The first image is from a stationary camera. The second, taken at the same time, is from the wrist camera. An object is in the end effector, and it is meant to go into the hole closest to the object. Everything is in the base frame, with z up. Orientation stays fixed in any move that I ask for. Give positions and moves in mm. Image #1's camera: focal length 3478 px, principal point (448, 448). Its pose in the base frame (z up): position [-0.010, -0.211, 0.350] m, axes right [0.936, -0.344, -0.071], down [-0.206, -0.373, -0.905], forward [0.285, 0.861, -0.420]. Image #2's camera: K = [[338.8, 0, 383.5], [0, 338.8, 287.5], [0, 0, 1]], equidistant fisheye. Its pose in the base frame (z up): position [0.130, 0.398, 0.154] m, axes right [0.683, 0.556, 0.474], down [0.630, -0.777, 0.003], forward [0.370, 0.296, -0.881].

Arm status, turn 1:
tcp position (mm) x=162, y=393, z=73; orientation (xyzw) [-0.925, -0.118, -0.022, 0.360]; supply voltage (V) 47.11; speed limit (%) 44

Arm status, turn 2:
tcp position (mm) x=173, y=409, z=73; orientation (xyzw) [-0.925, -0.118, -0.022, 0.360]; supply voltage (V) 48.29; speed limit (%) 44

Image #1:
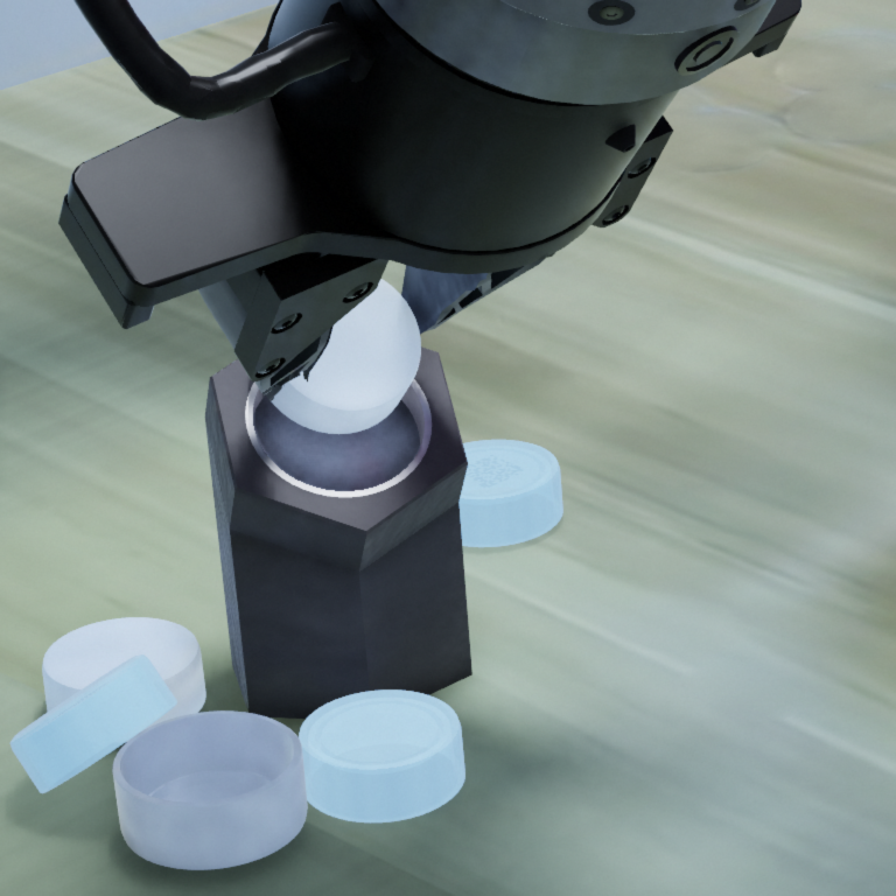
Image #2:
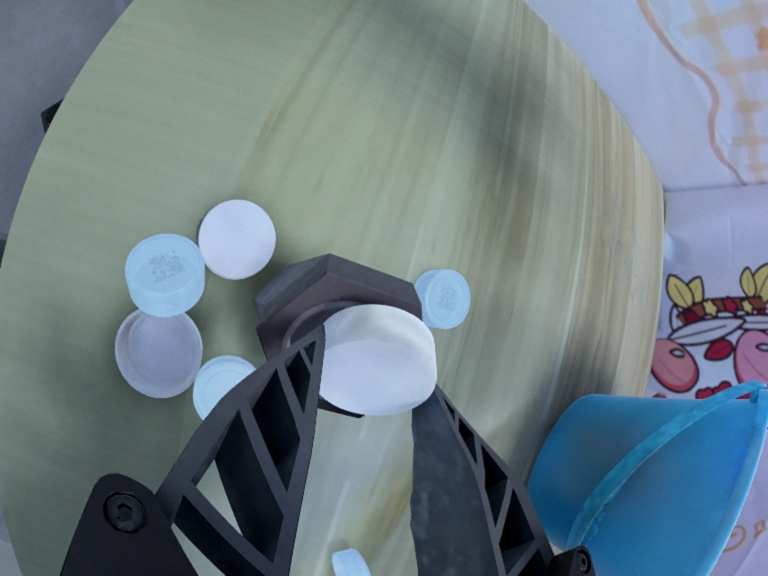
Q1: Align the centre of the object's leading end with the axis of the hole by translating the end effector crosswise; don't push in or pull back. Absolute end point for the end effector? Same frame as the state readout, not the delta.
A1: x=172, y=400, z=67
